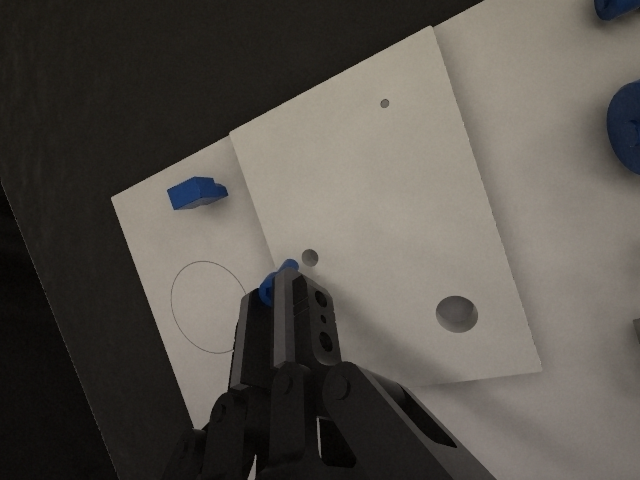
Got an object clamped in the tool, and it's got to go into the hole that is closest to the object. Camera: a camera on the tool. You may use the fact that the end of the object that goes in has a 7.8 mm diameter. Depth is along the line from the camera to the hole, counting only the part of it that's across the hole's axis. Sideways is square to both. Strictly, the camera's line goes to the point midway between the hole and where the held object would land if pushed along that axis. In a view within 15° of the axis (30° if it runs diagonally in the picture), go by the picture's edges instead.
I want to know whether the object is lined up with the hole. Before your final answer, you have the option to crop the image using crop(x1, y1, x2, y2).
crop(270, 210, 370, 310)
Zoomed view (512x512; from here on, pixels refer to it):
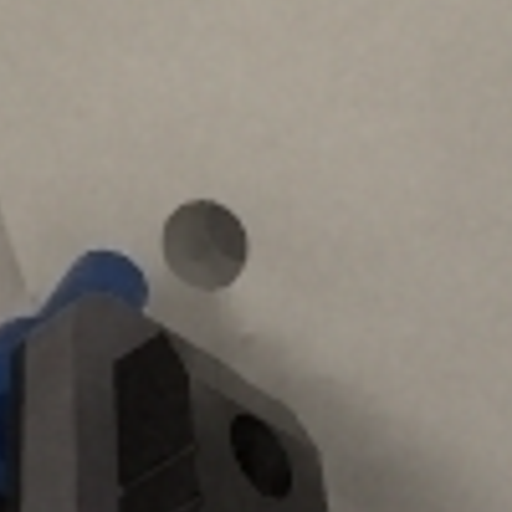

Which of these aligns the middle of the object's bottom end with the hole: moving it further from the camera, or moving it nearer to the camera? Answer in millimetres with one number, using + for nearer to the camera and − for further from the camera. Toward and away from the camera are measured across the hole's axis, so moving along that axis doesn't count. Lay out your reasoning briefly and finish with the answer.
Leading end at [108, 286], hole at [203, 246]
Gap along the axis ≈ 12.3 mm
Pushed straight in, it lands at [159, 259]
Its miss has a component of 44.6 px further from the camera
Scale that way ≈ 9.21 px/mm
Offset = 44.6 / 9.21 = 4.8 mm
Answer: 4.8

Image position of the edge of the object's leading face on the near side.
[142, 267]

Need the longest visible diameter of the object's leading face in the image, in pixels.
85 px

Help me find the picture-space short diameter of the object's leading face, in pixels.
74 px

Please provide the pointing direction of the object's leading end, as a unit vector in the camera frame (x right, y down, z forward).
[0.17, -0.33, 0.93]

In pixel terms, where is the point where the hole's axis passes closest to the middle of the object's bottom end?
[155, 273]
